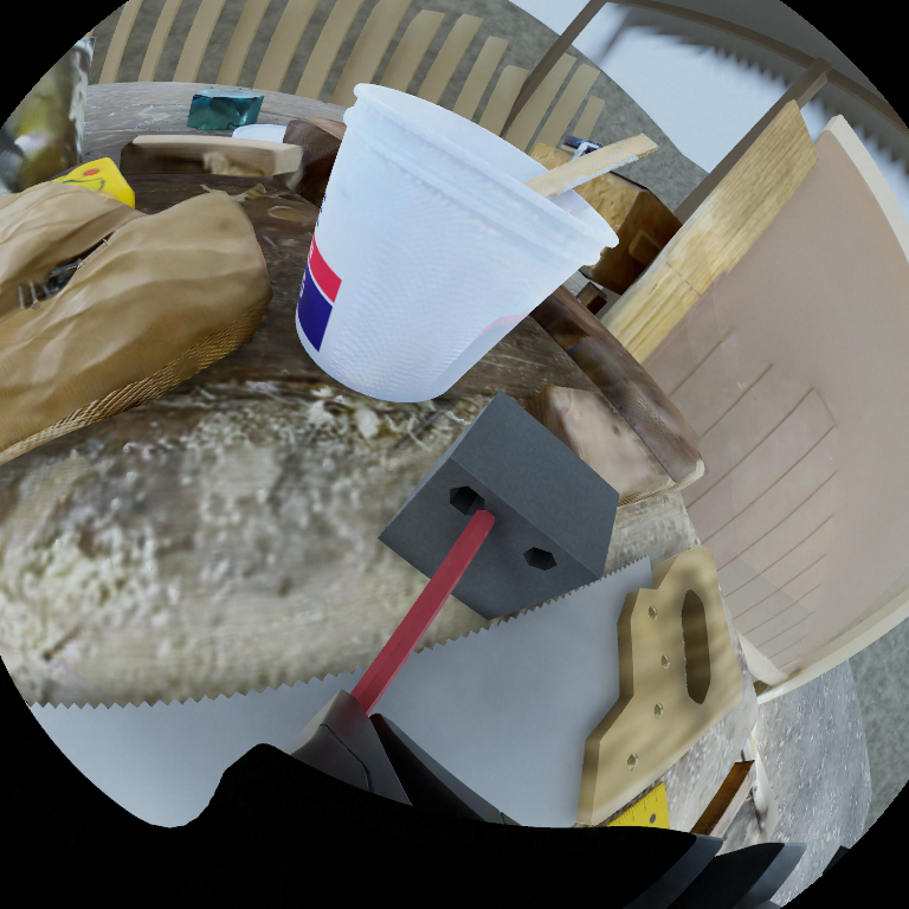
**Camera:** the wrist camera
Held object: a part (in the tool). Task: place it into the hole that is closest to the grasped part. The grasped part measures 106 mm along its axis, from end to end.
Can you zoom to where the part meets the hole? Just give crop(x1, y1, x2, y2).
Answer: crop(390, 440, 540, 590)
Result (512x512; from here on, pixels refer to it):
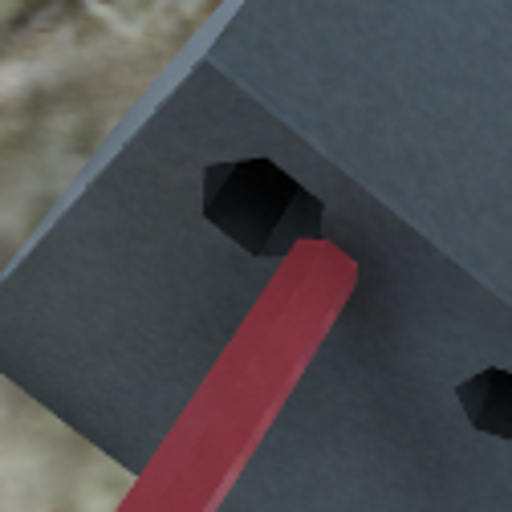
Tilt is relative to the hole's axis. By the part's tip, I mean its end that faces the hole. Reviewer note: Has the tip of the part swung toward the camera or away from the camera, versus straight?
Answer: The tip has swung 6° toward the camera.
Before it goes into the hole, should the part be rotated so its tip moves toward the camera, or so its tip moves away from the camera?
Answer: It should be rotated so its tip moves away from the camera.
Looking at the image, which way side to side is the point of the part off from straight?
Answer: Right
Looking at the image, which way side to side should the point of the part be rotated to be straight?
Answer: Left
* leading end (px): (326, 262)
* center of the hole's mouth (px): (261, 209)
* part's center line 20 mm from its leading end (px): (198, 462)
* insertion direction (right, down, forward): [0.43, -0.58, 0.69]
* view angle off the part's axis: 58°
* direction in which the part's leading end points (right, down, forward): [0.49, -0.62, 0.61]
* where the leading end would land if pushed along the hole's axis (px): (333, 249)
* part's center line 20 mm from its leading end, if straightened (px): (216, 458)
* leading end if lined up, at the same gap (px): (253, 222)
